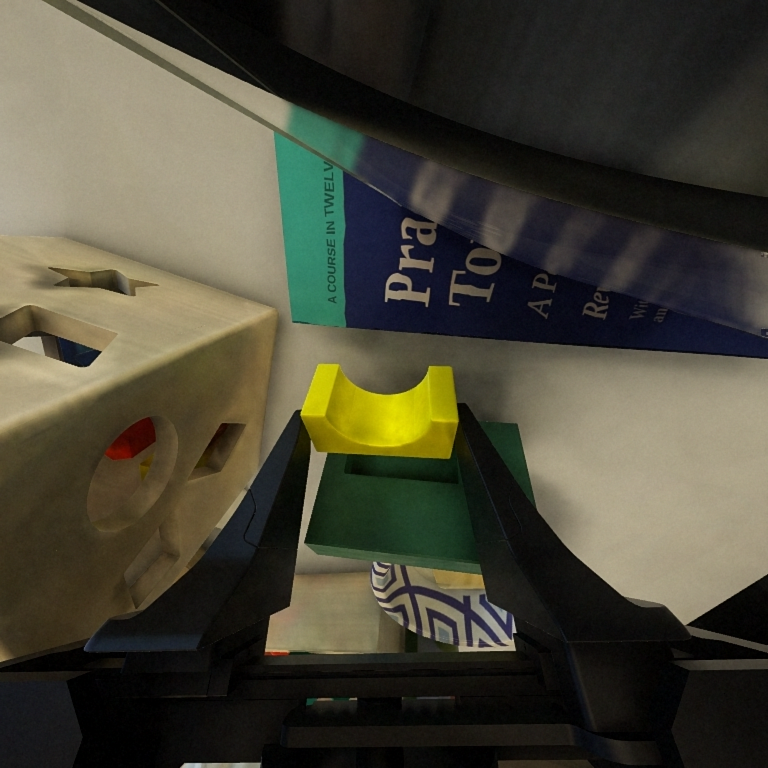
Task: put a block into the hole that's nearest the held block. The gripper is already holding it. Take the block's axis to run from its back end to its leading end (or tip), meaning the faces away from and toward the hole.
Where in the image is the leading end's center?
(384, 428)
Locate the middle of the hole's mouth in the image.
(404, 450)
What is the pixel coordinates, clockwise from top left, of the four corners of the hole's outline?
(354, 422), (460, 429), (464, 484), (343, 473)
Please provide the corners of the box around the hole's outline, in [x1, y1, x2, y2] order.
[343, 422, 464, 484]
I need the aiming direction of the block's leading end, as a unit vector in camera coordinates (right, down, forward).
[0.05, 0.69, 0.72]
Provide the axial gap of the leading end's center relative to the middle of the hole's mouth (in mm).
24.7
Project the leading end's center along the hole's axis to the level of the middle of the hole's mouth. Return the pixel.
(386, 452)
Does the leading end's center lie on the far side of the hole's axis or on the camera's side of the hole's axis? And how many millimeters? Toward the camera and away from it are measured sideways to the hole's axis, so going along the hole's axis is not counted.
0.8 mm to the camera's side
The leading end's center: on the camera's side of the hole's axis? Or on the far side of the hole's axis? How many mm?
0.8 mm to the camera's side
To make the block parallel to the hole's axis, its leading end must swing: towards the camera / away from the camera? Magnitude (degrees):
3° away
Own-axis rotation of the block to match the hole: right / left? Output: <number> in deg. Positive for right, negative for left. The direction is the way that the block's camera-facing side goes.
-2
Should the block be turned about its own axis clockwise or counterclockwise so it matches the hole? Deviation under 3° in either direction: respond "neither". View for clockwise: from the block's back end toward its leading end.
neither
